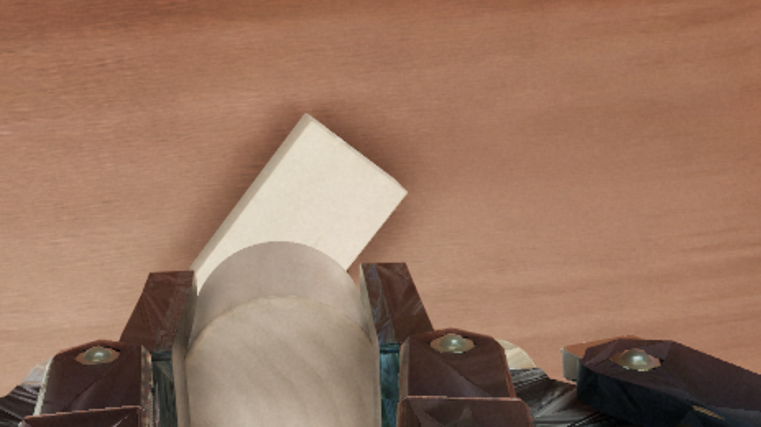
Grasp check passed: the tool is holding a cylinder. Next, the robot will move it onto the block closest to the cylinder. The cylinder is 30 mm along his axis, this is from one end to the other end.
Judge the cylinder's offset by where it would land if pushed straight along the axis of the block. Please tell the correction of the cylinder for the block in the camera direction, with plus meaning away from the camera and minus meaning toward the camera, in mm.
+9.0 mm
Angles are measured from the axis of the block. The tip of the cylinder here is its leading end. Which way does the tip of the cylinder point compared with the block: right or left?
Right
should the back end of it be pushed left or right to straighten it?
right
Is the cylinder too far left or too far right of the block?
left
